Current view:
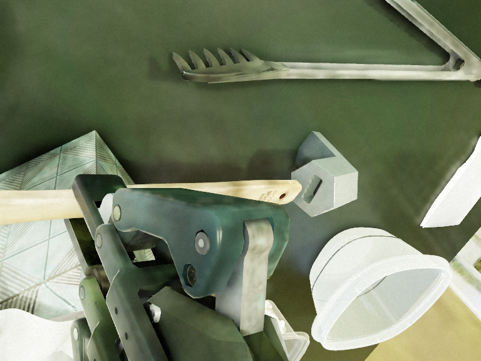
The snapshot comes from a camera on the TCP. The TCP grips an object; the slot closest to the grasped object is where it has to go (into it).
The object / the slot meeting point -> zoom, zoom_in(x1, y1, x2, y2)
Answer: zoom_in(220, 120, 340, 240)
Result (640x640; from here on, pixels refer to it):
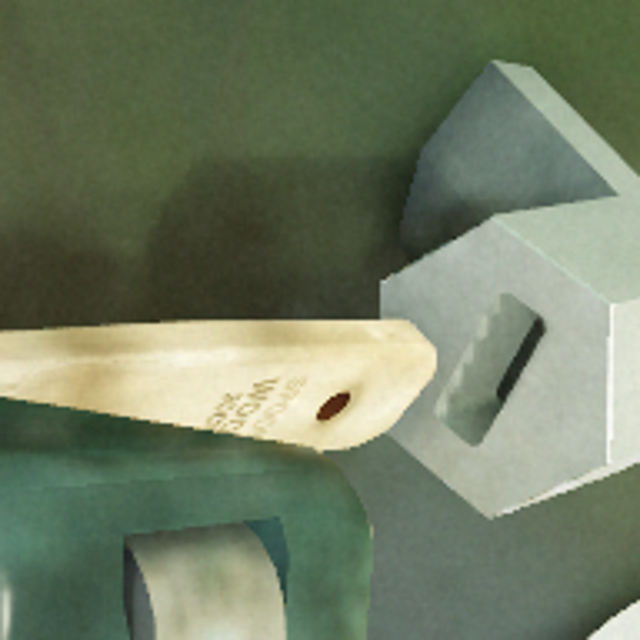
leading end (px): (404, 381)
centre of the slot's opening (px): (488, 369)
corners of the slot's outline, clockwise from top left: (500, 285), (550, 323), (477, 451), (430, 413)
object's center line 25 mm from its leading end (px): (302, 388)
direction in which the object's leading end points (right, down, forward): [0.69, -0.02, 0.72]
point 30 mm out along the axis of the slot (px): (370, 401)
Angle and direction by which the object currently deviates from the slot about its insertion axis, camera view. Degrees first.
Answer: 8° clockwise
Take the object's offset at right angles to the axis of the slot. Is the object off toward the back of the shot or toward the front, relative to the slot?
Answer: Toward the back
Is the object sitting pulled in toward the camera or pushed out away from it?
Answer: Pushed out away from the camera, 13.4 mm.
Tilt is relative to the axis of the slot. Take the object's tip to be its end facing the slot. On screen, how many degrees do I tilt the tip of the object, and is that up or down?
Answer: 6°, up
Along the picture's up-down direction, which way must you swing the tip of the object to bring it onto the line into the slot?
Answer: Upward
